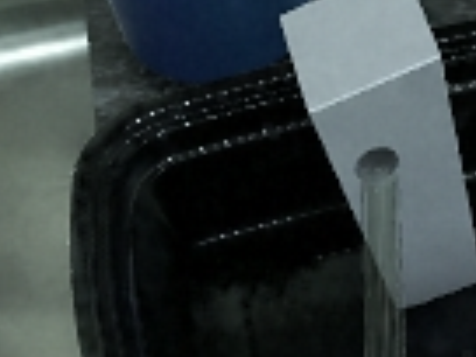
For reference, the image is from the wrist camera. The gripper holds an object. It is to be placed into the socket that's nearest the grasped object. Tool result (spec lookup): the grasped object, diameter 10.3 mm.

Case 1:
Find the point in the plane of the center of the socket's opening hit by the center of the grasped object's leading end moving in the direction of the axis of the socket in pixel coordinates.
x=376, y=167
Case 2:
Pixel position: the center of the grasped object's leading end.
x=380, y=178
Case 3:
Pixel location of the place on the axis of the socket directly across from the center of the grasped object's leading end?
x=380, y=175
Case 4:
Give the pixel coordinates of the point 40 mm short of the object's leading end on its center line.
x=383, y=308
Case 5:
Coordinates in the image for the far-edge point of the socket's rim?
x=381, y=179
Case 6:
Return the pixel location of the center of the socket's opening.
x=376, y=165
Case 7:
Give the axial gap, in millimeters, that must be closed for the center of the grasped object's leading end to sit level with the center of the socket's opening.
3.8 mm
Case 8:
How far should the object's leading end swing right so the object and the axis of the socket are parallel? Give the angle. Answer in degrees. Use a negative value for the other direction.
-14
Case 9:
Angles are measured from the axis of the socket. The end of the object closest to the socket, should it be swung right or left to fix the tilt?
It should be swung left.
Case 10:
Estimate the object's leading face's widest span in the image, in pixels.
38 px
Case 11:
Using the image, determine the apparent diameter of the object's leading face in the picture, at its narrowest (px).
25 px
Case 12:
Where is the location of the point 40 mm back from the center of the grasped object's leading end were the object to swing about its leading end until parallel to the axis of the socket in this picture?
x=420, y=298
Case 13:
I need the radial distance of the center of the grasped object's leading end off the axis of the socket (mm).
0.8 mm
